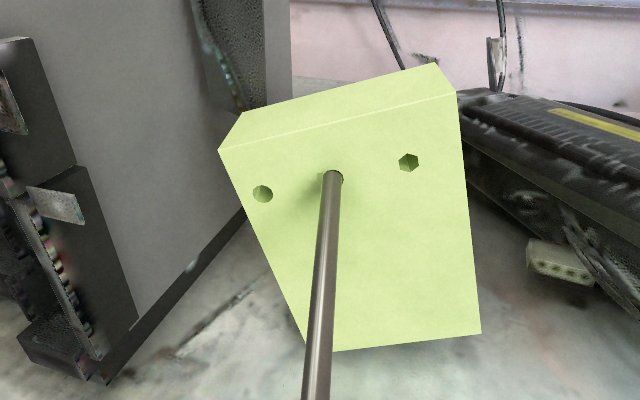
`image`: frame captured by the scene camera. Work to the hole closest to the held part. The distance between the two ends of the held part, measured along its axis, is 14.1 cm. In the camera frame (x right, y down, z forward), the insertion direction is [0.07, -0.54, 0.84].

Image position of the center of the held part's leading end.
(332, 177)
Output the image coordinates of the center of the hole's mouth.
(332, 179)
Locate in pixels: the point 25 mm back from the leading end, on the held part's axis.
(326, 254)
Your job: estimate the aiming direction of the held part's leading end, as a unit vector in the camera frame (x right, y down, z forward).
[0.08, -0.77, 0.63]
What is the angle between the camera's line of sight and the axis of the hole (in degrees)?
30
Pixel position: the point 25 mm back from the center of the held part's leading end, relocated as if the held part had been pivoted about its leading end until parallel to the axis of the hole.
(327, 231)
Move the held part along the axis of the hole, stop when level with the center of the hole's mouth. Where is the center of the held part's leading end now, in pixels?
(332, 174)
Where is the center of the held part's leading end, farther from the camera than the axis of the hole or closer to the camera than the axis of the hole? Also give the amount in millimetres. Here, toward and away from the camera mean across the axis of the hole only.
2 mm closer
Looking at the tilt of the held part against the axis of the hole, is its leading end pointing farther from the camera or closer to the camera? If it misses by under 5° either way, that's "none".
closer
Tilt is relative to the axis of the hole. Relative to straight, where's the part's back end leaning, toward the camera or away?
It's leaning away from the camera.
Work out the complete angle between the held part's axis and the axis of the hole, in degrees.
18
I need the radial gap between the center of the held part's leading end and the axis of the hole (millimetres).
2
